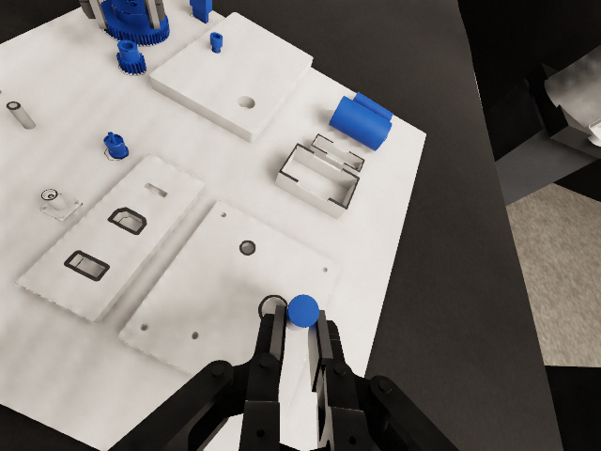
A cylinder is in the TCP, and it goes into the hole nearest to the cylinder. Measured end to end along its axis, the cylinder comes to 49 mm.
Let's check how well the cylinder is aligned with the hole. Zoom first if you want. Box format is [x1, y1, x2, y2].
[240, 250, 360, 370]
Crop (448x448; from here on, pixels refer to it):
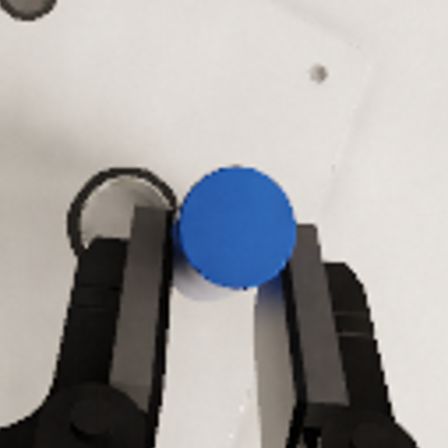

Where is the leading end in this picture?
[206, 254]

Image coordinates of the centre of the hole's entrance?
[127, 224]

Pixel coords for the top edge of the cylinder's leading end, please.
[206, 208]

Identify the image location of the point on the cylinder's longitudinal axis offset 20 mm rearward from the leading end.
[217, 244]

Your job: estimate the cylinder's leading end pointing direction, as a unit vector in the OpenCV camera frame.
[-0.10, 0.40, 0.91]

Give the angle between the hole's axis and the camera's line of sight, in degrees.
13

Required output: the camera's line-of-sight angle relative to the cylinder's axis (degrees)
6

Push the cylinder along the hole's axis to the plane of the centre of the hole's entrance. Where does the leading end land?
[192, 260]

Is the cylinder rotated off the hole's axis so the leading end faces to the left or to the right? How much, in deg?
10° right

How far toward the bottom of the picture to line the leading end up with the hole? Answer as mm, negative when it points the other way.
-6.1

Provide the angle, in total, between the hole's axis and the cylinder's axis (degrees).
10
